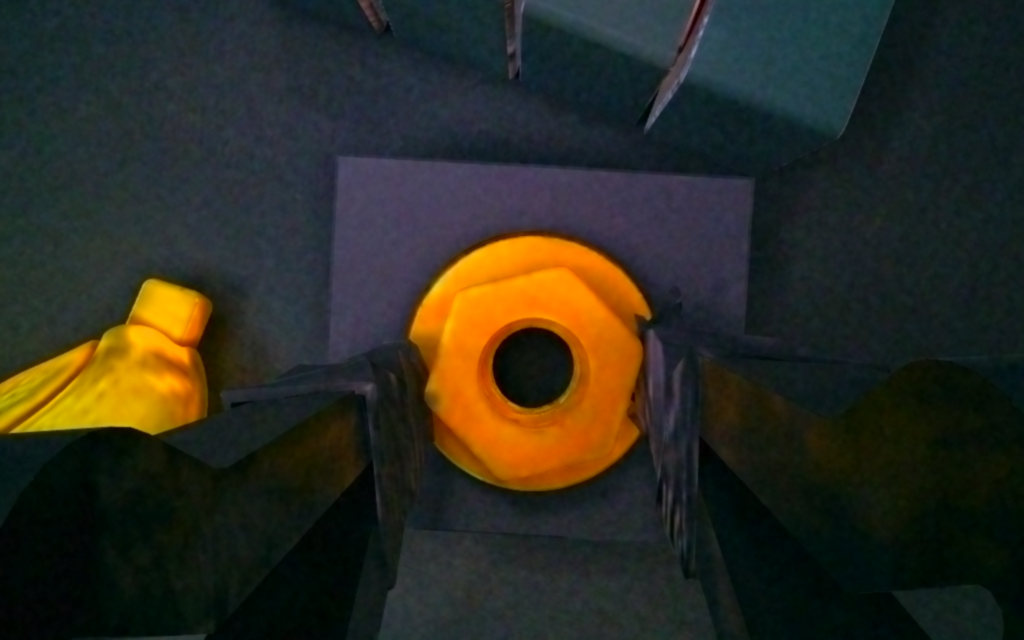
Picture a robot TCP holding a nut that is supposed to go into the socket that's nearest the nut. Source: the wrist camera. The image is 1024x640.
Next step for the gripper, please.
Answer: It's lined up and straight, so push it straight in.
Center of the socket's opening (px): [531, 358]
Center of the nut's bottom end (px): [533, 363]
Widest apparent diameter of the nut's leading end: 254 px
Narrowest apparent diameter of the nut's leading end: 251 px
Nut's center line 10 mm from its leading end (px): [533, 371]
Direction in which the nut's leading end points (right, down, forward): [0.02, -0.05, 1.00]
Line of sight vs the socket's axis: 4.8°

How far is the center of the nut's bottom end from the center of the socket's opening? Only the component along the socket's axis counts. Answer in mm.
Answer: Unclear when looking along the axis: about 0 to 9 mm. A side view would help.
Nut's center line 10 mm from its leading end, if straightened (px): [534, 370]
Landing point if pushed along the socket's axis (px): [532, 360]
